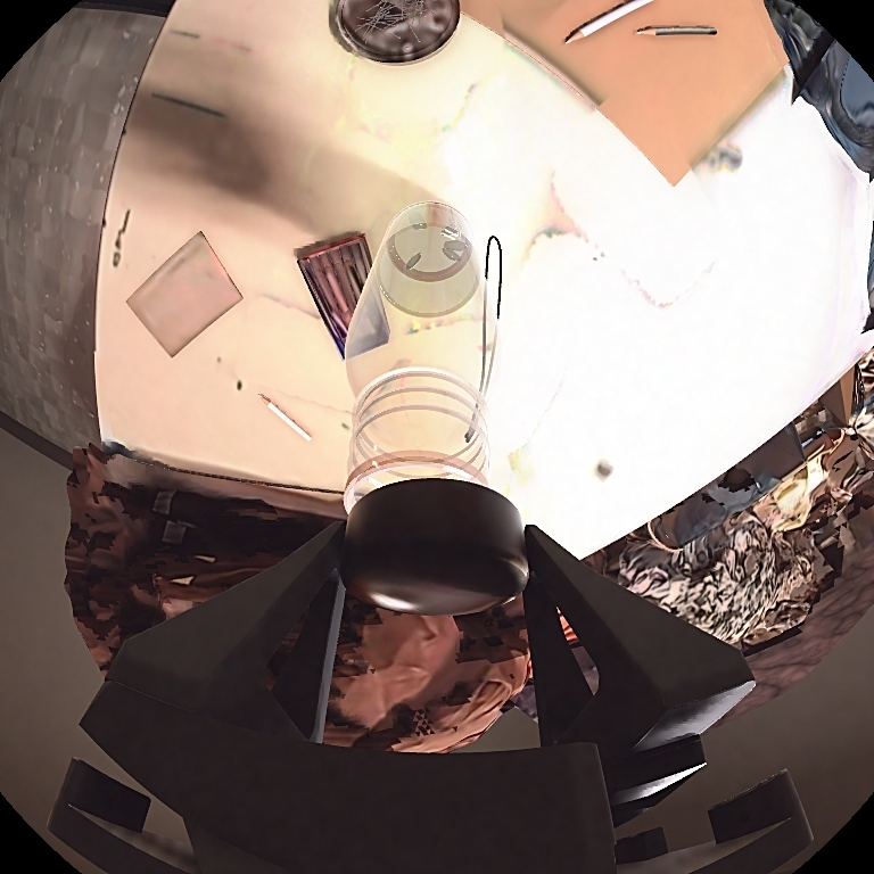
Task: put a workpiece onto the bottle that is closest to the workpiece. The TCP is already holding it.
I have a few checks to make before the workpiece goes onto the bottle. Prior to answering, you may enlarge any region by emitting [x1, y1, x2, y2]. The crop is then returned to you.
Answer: [230, 370, 570, 710]
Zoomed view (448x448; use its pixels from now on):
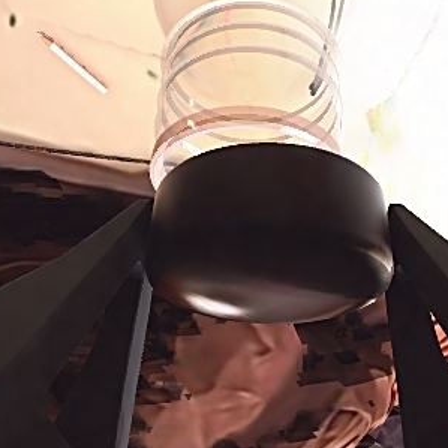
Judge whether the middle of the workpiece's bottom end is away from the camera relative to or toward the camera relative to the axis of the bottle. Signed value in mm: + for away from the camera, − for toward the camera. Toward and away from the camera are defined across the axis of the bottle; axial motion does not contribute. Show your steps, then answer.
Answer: Leading end at (270, 210), bottle at (246, 184)
Gap along the axis ≈ 5.3 mm
Pushed straight on, it lands at (270, 191)
Its miss has a component of 5.8 px away from the camera
Scale that way ≈ 2.23 px/mm
Offset = 5.8 / 2.23 = 2.6 mm
=> +2.6
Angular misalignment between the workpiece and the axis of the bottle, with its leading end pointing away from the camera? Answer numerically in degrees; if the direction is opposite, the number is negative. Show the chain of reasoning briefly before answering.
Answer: If it were straight, the workpiece would be seen about 60° from end-on
It's seen about 60° from end-on
Its tail end leans 60 - 60 = 0°
=> 0
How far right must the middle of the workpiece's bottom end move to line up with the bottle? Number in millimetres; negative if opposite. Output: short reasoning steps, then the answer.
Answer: Leading end at (270, 210), bottle at (246, 184)
Gap along the axis ≈ 5.3 mm
Pushed straight on, it lands at (270, 191)
Its miss has a component of 23.6 px right
Scale that way ≈ 4.2 px/mm
Offset = 23.6 / 4.2 = 5.6 mm
=> -5.6
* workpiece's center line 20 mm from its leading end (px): (268, 289)
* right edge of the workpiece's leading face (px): (382, 211)
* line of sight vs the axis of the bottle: 57°
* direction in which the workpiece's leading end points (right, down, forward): [0.01, -0.73, 0.69]
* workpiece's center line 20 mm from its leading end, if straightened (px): (269, 289)
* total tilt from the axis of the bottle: 1°
